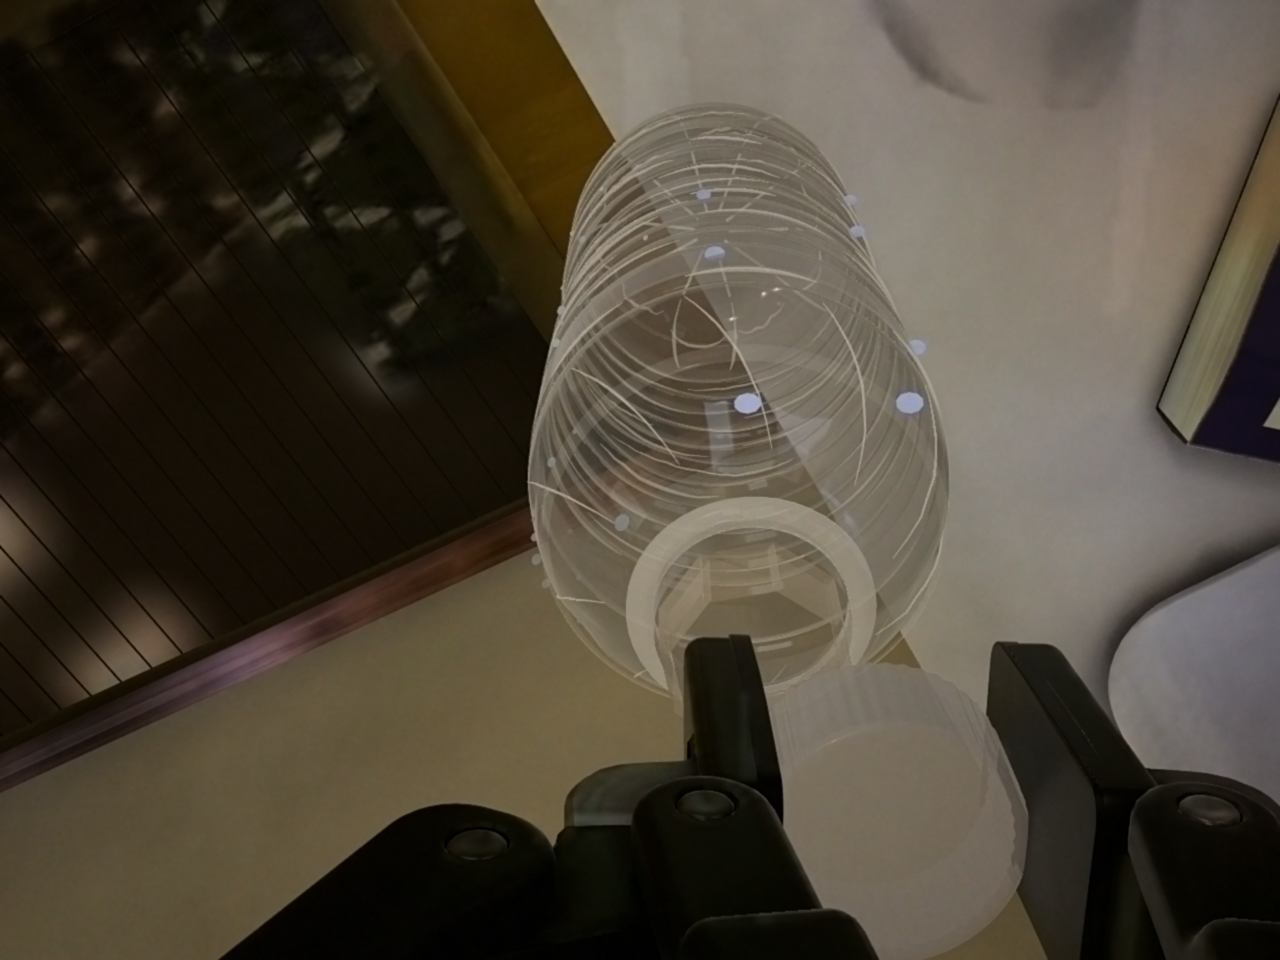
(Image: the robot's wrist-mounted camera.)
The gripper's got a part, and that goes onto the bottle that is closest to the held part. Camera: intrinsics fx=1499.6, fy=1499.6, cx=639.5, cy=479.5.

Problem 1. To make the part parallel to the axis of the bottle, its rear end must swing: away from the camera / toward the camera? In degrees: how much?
Away, 7 degrees
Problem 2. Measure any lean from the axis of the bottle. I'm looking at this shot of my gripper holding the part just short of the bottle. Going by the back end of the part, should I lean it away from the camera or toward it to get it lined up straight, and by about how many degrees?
Away from the camera, 7°
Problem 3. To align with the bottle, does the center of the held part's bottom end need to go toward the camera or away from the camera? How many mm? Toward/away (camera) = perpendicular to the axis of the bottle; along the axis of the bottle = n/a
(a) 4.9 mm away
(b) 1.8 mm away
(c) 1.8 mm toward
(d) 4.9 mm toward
d
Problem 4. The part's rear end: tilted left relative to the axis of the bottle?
No
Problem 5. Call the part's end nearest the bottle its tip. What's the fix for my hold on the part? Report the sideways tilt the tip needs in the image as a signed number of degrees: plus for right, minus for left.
2°
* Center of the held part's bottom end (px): (871, 782)
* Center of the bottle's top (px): (756, 665)
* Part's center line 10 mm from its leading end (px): (885, 831)
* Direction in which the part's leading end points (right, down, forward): [0.00, -0.31, 0.95]
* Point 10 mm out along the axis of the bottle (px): (761, 713)
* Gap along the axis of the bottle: 18.9 mm
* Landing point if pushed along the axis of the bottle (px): (852, 686)
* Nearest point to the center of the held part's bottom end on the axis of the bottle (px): (766, 760)
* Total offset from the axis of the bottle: 12.0 mm
